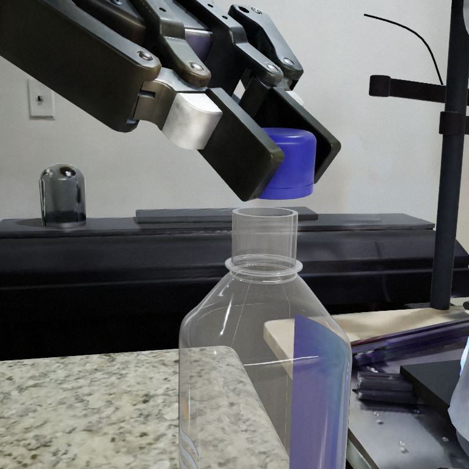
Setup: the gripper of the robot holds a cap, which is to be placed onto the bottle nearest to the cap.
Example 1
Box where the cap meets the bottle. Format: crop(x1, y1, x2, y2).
crop(190, 90, 340, 240)
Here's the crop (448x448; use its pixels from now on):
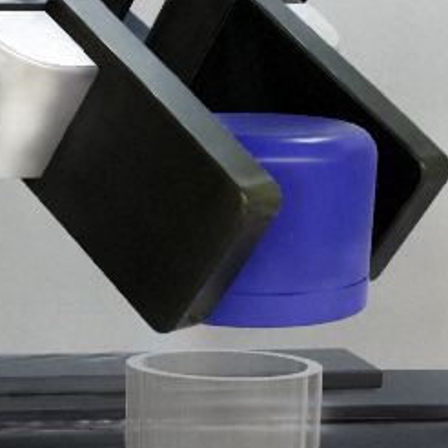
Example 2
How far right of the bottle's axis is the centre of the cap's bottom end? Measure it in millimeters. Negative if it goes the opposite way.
2.9
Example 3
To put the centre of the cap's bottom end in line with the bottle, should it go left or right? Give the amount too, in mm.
Left, 2.9 mm
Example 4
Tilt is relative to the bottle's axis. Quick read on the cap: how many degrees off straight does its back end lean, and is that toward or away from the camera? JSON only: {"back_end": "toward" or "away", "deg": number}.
{"back_end": "toward", "deg": 6.7}
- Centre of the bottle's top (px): (224, 363)
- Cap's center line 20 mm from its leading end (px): (254, 141)
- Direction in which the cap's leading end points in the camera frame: [-0.01, 0.95, 0.32]
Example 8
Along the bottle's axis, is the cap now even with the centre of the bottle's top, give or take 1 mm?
No
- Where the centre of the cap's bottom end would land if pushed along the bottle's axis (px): (246, 364)
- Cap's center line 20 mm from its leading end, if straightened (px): (254, 140)
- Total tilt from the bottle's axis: 6.7 degrees
